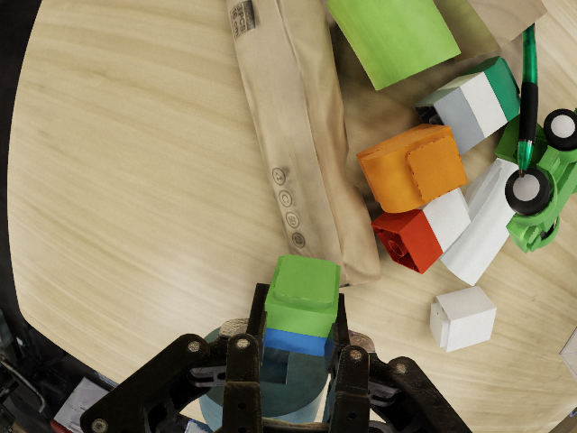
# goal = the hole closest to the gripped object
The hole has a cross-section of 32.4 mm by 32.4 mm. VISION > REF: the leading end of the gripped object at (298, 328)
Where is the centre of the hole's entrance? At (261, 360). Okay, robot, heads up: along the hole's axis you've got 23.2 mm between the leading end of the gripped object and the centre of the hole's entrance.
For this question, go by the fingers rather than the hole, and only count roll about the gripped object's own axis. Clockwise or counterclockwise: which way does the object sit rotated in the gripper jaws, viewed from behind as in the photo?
Clockwise

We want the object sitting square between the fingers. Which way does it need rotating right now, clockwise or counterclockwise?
It needs rotating counterclockwise, by 5°.

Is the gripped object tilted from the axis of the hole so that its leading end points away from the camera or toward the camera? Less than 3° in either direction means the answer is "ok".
away

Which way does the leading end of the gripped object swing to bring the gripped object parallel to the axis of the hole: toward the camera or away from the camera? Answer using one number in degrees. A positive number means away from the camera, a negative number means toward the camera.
-16

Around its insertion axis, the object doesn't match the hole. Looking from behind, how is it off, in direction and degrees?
Clockwise by 5°

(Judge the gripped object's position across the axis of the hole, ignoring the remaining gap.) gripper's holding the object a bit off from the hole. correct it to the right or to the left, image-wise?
to the left

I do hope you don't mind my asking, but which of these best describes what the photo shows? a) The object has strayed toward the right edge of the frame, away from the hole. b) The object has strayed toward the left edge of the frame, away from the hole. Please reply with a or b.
a

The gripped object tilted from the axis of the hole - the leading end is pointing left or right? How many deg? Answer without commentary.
right, 1°

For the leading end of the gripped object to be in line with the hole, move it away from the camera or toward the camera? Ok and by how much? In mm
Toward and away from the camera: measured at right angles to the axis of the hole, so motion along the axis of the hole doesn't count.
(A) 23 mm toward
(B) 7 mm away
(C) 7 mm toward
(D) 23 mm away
C
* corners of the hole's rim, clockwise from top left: (239, 338), (290, 345), (286, 384), (228, 376)
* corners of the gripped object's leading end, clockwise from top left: (276, 301), (328, 310), (323, 356), (264, 346)
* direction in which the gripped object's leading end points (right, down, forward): [-0.06, 0.82, 0.58]
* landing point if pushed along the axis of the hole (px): (294, 355)
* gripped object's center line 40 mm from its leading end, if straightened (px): (307, 267)
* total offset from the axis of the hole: 20 mm
